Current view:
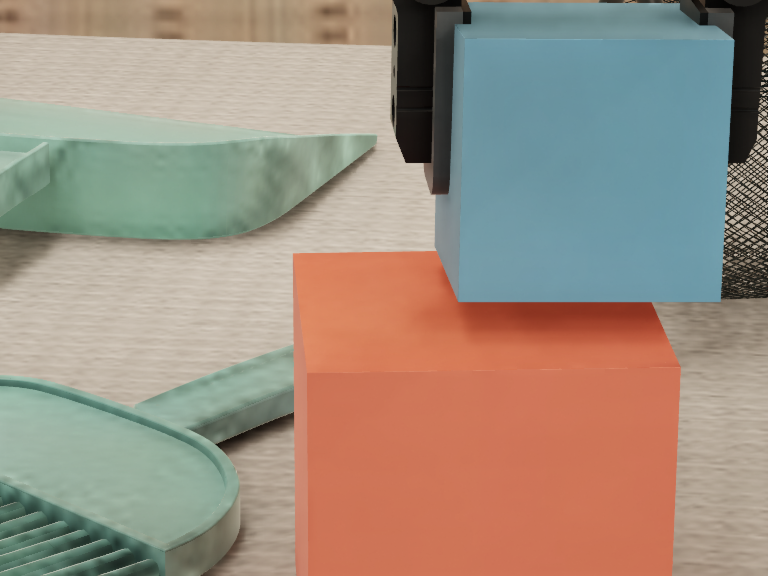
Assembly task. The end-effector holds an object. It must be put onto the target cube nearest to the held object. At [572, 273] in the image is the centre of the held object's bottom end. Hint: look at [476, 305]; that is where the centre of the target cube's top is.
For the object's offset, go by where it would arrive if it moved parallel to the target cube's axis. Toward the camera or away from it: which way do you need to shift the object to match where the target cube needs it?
Toward
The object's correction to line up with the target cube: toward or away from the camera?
Toward
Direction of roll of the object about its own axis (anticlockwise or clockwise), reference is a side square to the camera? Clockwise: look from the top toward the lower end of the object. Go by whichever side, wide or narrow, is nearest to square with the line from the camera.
anticlockwise
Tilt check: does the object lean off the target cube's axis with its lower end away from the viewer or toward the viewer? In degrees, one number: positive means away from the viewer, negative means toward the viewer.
-6.2
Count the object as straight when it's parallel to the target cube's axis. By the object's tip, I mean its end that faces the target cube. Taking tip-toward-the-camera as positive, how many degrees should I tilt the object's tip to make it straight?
-6.2 degrees
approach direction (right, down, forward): [-0.01, 0.95, 0.33]
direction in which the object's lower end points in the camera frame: [-0.02, 0.97, 0.22]
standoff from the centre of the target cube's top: 0.57 cm
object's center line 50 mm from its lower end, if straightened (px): [579, 25]
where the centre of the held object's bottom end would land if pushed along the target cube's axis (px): [571, 300]
